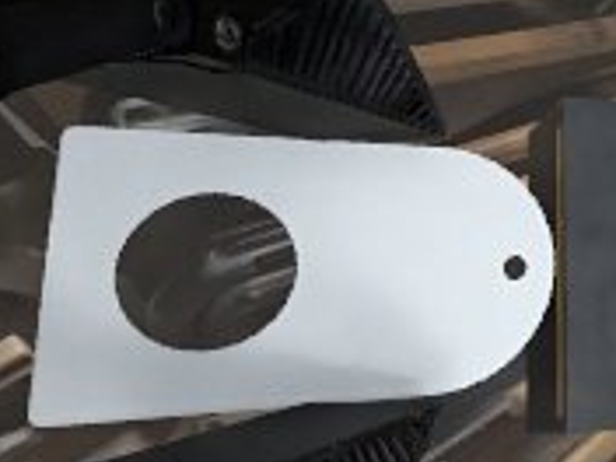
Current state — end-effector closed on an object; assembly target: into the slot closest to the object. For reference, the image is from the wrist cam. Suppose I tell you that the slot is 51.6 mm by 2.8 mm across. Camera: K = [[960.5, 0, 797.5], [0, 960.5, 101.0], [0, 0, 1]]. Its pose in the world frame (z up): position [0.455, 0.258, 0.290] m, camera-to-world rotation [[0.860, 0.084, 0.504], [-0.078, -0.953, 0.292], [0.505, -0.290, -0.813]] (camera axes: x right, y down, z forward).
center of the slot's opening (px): x=559, y=266

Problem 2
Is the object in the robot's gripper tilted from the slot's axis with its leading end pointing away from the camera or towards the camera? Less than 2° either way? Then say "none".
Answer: away

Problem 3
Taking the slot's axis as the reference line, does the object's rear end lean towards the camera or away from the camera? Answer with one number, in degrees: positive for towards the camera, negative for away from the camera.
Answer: +4

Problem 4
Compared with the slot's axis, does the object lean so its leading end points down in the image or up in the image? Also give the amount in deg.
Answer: 0°

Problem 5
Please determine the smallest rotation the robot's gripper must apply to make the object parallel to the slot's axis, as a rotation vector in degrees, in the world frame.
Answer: [0, -4, -1]
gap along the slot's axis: 2.4 mm

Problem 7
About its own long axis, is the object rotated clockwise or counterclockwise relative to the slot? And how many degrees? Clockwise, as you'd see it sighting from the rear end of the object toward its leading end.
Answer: 7° clockwise

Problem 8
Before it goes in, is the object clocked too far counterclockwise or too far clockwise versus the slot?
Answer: clockwise
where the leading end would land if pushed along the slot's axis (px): x=564, y=267

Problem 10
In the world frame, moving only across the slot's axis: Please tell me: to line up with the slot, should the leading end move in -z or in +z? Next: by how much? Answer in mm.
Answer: Unclear from this view: somewhere between 10.0 mm -z and 0.0 mm. A closer look or another angle would help.

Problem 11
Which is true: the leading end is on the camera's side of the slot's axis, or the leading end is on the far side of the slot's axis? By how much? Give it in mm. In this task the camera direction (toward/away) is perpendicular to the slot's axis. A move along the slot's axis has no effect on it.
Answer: Unclear from this view: probably between 6.0 mm to the camera's side and 5.0 mm to the far side. I'd look again from closer, or from another side.
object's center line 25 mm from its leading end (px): x=435, y=268
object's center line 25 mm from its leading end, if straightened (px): x=433, y=267
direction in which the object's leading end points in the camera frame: [0.82, 0.09, 0.56]
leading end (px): x=553, y=267
